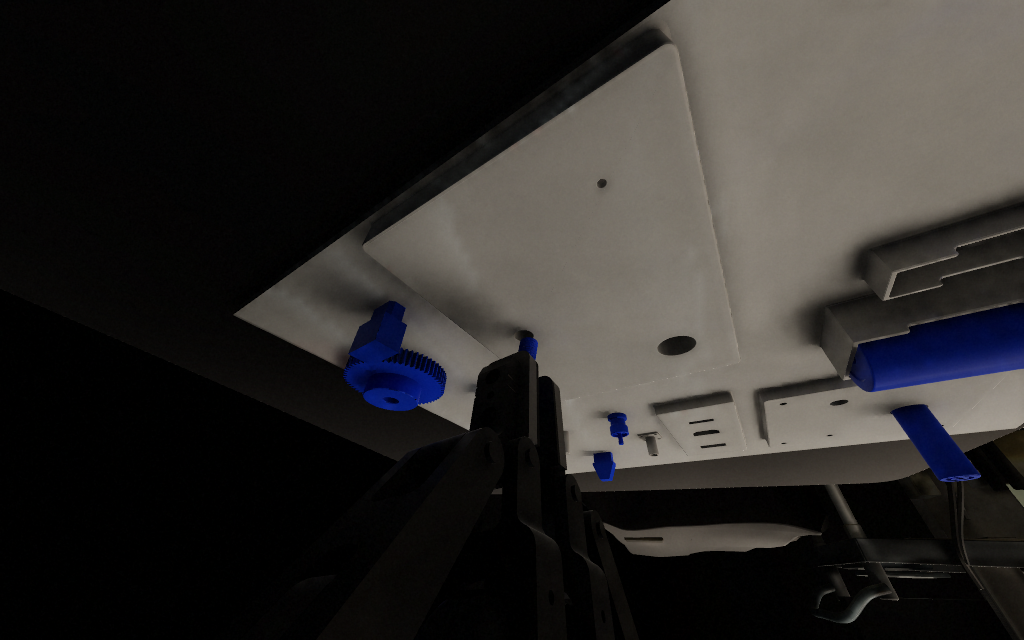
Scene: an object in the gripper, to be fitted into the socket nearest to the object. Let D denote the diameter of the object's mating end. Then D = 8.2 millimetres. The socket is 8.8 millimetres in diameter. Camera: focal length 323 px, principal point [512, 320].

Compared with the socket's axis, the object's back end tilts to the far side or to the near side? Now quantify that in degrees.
5 degrees to the near side
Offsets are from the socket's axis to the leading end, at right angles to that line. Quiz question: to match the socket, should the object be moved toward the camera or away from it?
Away from it
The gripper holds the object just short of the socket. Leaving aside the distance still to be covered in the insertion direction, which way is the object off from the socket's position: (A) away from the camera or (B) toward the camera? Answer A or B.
B
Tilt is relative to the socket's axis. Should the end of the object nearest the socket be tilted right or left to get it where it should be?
left
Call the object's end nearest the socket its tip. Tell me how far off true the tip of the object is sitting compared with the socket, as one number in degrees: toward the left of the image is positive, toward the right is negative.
-8°
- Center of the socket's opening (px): [523, 336]
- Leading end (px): [529, 342]
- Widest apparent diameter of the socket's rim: 19 px
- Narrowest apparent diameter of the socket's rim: 11 px
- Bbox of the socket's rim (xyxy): [514, 330, 533, 341]
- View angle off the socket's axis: 55 degrees
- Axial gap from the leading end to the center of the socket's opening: 5 mm
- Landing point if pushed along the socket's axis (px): [529, 333]
